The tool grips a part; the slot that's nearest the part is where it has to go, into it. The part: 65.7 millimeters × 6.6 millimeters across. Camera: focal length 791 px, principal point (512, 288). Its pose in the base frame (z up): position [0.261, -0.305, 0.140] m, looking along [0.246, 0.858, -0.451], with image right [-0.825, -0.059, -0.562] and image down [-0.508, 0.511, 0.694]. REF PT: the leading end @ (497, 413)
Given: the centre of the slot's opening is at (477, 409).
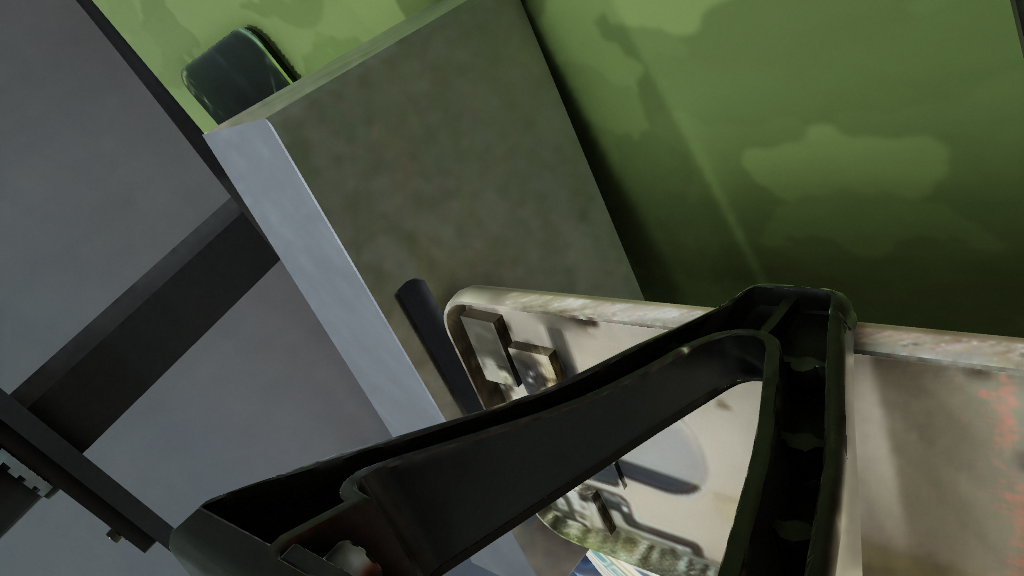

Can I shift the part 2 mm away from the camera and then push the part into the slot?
Not yet. That move goes the wrong way. Tilt the part's rear end 4° toward the camera, pivoting on its leading end. Shift the part 2 mm toward the camera. Then guide it straight in.
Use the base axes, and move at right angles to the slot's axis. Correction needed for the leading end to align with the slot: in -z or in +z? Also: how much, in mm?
+z, 1 mm
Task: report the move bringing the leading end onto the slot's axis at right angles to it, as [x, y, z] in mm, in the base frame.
[1.3, -1.5, 1.2]
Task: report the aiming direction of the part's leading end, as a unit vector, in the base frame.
[0.80, 0.60, 0.04]
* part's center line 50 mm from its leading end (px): (705, 467)
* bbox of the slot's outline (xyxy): [392, 270, 548, 529]
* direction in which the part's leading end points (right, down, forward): [-0.71, -0.07, 0.70]
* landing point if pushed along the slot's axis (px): (485, 410)
